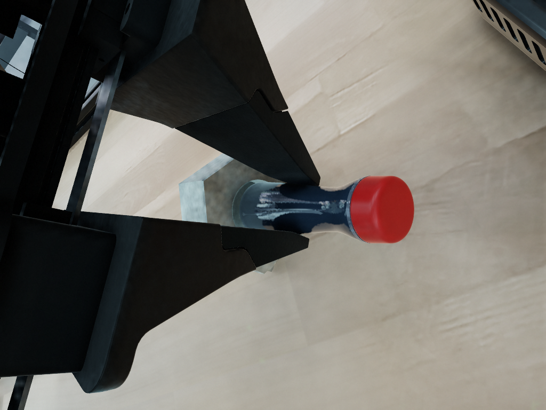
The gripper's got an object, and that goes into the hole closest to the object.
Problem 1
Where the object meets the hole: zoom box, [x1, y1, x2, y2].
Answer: [170, 80, 470, 380]
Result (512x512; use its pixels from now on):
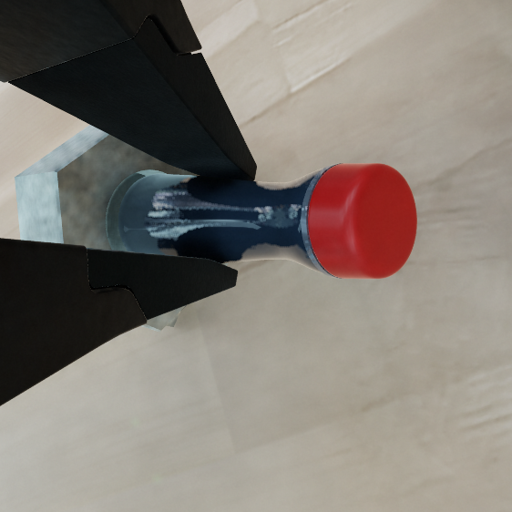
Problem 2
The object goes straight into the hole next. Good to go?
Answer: Yes. It's lined up and straight, so guide it straight in.
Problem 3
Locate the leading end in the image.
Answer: (157, 220)
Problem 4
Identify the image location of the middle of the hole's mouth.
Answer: (151, 221)
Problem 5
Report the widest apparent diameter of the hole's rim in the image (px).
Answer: 104
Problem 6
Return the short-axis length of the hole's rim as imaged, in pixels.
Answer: 88
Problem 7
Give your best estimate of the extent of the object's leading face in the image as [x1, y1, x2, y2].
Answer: [116, 174, 193, 267]
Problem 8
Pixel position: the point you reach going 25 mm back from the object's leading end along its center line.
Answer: (225, 220)
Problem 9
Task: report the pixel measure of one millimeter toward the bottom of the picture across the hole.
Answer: 4.1
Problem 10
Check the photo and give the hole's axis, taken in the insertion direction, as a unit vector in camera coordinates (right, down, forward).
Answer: [-0.56, 0.00, 0.83]
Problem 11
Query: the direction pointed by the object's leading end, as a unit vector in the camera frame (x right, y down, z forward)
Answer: [-0.58, 0.01, 0.81]
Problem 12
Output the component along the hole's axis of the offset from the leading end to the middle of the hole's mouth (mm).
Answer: 2.5
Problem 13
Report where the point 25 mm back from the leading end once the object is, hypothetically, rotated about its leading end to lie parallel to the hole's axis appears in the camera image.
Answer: (222, 222)
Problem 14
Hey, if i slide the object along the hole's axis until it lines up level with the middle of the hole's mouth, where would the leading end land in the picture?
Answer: (151, 220)
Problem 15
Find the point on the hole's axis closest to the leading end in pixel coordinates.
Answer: (157, 221)
